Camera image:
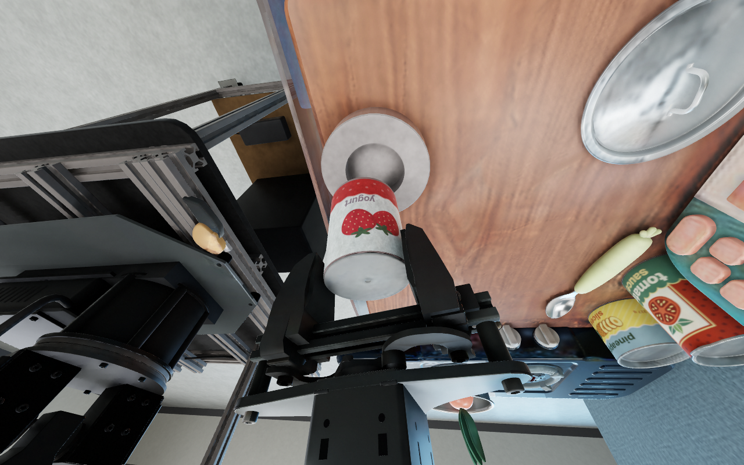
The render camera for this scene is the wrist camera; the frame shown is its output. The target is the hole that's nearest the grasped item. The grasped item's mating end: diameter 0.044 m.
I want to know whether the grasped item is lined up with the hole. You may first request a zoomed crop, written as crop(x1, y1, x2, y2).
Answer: crop(290, 150, 530, 390)
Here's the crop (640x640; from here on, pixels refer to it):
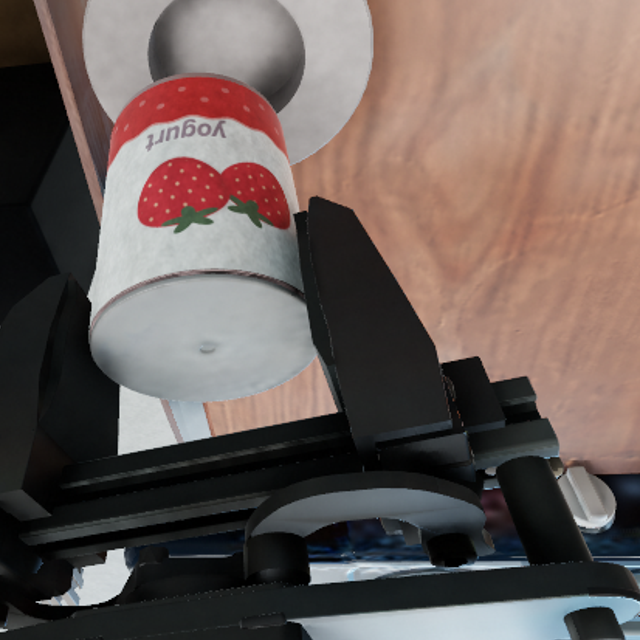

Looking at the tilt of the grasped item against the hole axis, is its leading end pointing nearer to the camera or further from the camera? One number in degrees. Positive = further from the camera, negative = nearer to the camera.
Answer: -6

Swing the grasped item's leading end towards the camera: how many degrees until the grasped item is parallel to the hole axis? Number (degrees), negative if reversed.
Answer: -6

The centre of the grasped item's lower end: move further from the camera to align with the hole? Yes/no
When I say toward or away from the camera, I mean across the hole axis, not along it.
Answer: no

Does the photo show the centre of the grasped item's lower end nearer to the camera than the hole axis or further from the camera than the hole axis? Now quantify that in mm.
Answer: 8.5 mm further

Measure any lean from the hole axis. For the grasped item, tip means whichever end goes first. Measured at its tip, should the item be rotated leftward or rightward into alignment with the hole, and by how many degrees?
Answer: Rightward, 8°

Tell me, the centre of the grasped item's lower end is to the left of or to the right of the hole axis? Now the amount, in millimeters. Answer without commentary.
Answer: 4.3 mm left

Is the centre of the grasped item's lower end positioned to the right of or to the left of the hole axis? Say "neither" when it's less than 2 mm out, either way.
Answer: left

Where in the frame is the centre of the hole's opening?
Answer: (226, 62)

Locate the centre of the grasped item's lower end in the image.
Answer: (197, 143)

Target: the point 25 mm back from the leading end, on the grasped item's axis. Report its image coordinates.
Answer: (201, 214)

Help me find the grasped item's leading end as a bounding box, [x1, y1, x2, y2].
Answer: [112, 71, 281, 202]

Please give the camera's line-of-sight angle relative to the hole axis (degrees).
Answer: 26

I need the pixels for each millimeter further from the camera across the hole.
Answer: 3.2

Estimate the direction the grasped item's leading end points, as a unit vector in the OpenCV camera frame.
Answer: [-0.05, -0.73, 0.68]

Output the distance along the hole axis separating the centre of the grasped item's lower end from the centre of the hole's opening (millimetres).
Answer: 31.2

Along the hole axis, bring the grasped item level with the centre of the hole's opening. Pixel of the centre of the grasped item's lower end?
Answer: (207, 86)
